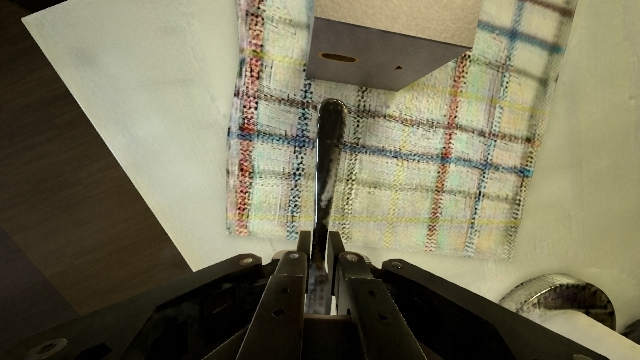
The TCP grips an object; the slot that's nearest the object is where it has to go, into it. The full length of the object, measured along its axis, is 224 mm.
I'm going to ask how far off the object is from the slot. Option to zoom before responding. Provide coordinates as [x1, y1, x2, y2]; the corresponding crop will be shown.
[230, 0, 450, 220]
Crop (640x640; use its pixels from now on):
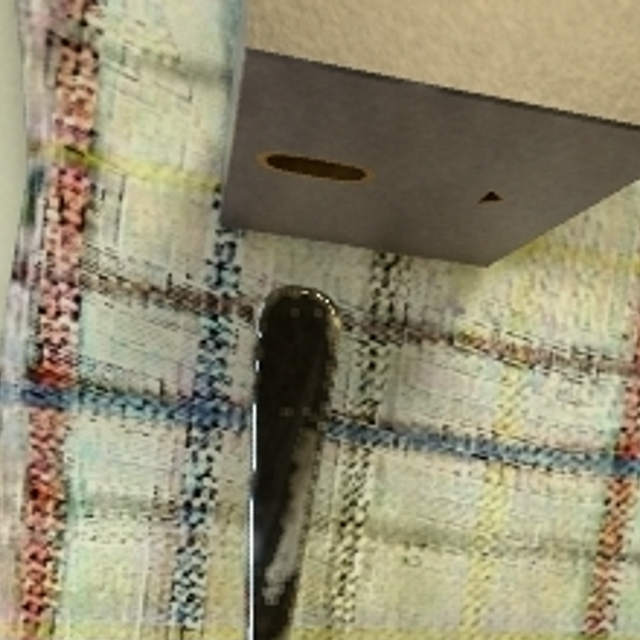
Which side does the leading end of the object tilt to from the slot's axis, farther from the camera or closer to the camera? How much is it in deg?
farther, 1°
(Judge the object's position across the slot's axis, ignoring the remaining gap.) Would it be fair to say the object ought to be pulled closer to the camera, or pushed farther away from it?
pulled
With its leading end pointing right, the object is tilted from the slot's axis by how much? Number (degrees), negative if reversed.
0
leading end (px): x=302, y=286
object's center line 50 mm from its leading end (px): x=279, y=519
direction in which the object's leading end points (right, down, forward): [0.10, -0.99, -0.12]
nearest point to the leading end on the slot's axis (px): x=304, y=283
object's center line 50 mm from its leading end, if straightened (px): x=279, y=518
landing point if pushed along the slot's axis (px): x=313, y=174
